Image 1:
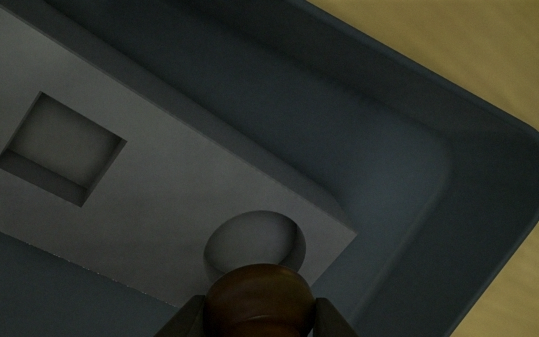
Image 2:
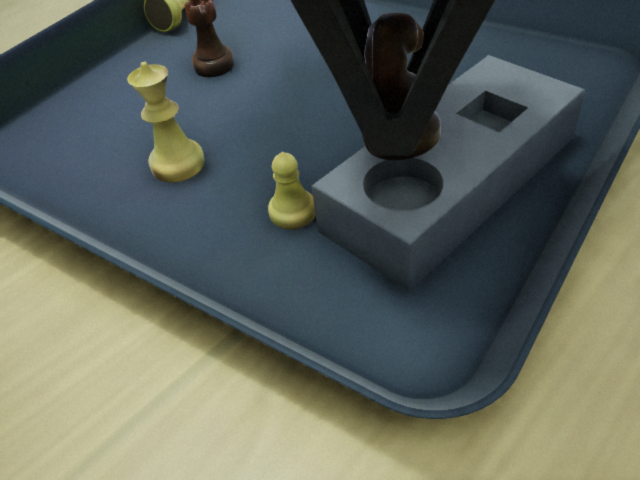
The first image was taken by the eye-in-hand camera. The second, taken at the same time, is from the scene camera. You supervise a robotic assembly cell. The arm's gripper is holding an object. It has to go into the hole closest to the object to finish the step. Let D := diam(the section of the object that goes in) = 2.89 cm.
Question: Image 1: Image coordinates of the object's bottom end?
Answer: [257, 300]
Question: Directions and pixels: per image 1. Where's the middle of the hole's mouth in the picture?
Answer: [255, 255]
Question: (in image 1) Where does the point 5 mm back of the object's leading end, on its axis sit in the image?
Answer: [259, 316]
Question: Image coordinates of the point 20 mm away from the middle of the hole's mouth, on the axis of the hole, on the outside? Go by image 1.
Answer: [269, 302]
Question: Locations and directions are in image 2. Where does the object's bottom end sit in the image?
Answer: [402, 139]
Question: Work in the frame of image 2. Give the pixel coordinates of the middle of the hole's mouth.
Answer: [402, 182]
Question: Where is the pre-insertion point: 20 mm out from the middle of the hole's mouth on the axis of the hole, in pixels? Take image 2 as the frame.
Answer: [402, 141]
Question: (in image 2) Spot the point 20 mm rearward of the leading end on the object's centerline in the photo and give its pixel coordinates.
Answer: [395, 91]
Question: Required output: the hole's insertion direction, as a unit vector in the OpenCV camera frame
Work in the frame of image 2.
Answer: [0.10, 0.68, 0.72]
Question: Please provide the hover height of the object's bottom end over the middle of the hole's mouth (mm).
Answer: 18.8 mm
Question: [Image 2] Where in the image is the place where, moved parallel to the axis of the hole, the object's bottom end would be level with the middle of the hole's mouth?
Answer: [402, 177]
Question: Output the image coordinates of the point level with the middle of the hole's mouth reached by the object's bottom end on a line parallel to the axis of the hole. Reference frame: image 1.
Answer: [245, 257]
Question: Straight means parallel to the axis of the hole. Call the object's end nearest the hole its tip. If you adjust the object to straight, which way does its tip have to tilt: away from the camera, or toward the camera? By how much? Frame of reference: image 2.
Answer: Away from the camera, 5.2 degrees
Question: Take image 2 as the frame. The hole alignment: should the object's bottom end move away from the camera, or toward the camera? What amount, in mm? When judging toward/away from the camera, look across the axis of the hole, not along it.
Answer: toward, 2.9 mm
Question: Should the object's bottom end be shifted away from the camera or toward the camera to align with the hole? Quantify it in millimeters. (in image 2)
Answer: toward, 2.9 mm
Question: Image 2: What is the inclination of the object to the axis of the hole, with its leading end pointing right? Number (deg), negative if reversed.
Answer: 7.4
